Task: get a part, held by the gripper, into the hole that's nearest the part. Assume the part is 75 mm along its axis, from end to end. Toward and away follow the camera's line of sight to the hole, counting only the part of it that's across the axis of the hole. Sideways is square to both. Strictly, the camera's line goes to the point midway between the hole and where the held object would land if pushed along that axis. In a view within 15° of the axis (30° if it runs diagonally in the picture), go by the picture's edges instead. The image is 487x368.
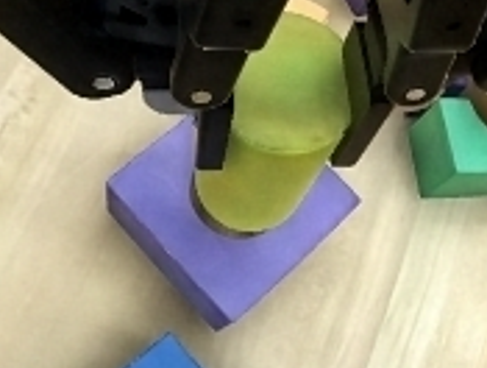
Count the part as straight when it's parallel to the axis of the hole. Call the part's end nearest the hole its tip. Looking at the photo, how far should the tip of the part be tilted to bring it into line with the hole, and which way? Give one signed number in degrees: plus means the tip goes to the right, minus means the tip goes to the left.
-4°
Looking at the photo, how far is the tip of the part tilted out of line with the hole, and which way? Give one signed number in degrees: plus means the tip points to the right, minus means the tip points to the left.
4°
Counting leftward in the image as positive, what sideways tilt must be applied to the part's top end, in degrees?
-4°
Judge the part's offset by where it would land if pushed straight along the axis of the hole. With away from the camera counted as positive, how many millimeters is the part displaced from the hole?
-7.0 mm
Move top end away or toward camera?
away
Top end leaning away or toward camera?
toward
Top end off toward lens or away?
toward
